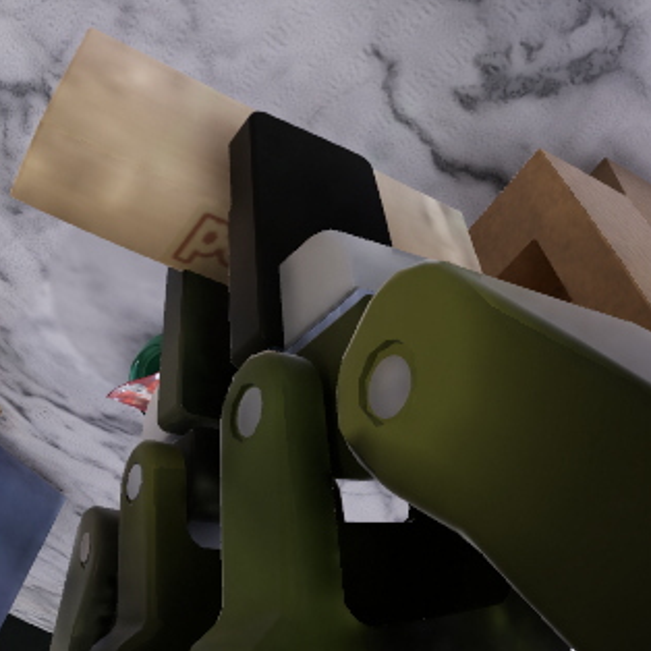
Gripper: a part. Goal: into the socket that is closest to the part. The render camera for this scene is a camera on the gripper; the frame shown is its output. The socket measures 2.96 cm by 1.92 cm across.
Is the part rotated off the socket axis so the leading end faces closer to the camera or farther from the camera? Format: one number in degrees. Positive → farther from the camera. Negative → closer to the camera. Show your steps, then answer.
If it were straight, the part would be seen about 48° from end-on
It's seen about 51° from end-on
Its tail end leans 51 - 48 = 3° farther from the camera, so its leading end points closer to the camera
Answer: -3
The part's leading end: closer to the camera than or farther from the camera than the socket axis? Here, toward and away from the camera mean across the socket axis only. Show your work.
Leading end at (451,284), socket at (532,316)
Gap along the axis ≈ 26.4 mm
Pushed straight in, it lands at (540,310)
Its miss has a component of 5.8 px closer to the camera
Scale that way ≈ 3.57 px/mm
Offset = 5.8 / 3.57 = 1.6 mm
Answer: closer
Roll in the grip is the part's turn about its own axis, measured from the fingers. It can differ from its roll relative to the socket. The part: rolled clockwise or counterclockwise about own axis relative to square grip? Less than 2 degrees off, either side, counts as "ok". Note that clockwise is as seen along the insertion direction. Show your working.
Across its leading end, its midline runs from (425,307) to (479,259)
Square in the fingers, that would run from (425,305) to (479,261)
So it's rolled about 3° counterclockwise
Answer: counterclockwise
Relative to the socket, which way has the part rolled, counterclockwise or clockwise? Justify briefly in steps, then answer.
Across its leading end, its midline runs from (425,307) to (479,259)
Matched to the socket, that would run from (426,309) to (478,257)
So it's rolled about 4° clockwise
Answer: clockwise
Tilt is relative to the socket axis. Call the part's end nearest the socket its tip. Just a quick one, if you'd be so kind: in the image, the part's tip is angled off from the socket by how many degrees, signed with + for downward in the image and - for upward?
+4°
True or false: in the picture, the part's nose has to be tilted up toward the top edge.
True
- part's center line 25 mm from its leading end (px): (340,238)
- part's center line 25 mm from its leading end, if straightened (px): (340,248)
